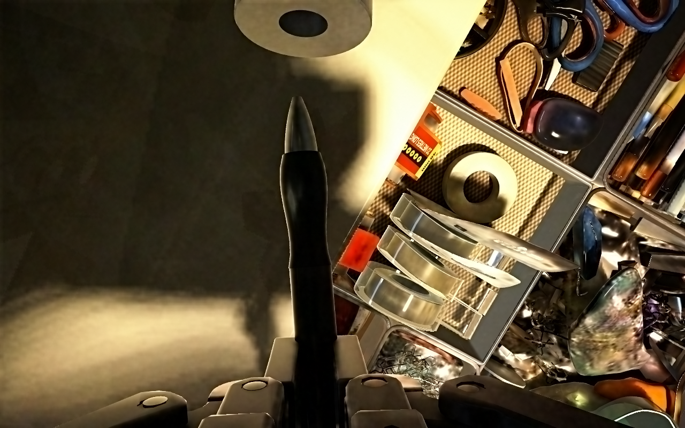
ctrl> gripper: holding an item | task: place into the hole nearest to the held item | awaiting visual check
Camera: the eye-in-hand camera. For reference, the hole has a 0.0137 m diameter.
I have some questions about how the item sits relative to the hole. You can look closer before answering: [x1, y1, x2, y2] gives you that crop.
[120, 0, 460, 340]
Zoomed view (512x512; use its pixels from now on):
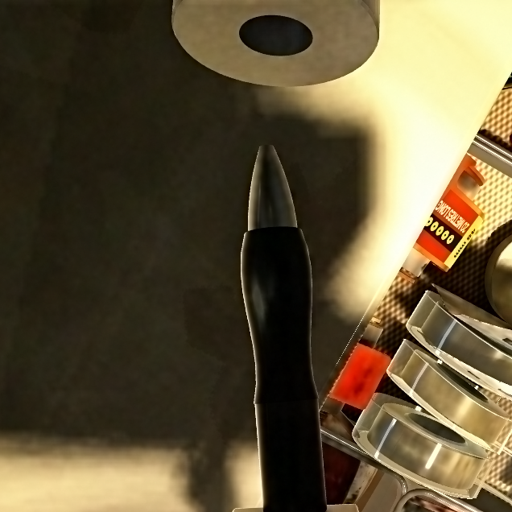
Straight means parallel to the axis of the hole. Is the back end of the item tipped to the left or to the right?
right
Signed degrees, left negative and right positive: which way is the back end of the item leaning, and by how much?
+7.1°
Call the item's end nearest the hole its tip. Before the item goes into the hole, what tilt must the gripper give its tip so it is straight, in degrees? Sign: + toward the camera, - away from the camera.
-8.7°
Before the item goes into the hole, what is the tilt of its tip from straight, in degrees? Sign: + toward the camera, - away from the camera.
+8.7°
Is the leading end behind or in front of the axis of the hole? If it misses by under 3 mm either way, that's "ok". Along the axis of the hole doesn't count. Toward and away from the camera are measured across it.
behind
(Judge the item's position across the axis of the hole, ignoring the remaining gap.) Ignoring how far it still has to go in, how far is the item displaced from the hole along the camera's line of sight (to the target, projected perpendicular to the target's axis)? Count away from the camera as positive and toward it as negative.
+6 mm
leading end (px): (266, 145)
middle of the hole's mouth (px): (276, 36)
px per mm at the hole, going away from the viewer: 2.9
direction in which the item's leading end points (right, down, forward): [-0.08, -0.99, 0.07]
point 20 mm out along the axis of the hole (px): (270, 135)
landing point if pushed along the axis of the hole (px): (271, 53)
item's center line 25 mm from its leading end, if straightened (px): (259, 272)
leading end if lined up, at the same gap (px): (270, 130)
